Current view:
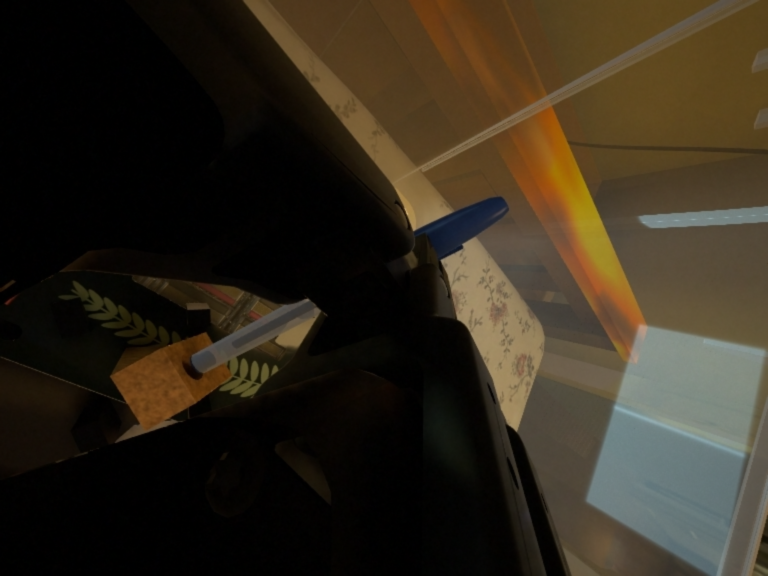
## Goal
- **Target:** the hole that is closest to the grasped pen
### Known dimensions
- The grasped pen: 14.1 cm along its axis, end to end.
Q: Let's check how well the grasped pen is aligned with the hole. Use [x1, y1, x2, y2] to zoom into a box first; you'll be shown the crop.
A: [160, 300, 270, 410]
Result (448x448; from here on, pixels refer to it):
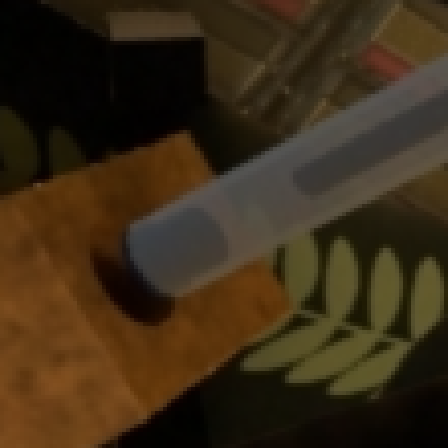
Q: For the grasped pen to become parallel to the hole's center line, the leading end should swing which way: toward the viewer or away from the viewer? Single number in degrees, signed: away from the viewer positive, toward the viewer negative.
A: -16
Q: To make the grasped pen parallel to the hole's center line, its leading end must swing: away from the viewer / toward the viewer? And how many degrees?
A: toward, 16 deg
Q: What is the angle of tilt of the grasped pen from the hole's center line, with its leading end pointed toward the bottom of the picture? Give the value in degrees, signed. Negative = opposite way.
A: -1
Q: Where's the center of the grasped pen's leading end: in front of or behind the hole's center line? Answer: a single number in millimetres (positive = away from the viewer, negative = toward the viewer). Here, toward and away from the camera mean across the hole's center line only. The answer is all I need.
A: -2.2
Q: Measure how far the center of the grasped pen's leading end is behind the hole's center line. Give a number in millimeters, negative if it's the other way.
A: -2.2
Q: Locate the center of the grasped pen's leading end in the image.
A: (146, 264)
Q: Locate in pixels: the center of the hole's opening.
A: (132, 270)
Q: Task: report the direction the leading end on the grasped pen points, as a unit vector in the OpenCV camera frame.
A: [-0.86, 0.43, 0.27]
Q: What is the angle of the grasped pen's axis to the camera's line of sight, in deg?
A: 40 deg
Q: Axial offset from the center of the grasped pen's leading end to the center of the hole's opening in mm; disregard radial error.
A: 3.1 mm
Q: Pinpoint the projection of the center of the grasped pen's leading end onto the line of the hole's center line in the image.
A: (157, 257)
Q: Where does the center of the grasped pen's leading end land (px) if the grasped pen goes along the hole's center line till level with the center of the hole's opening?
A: (121, 278)
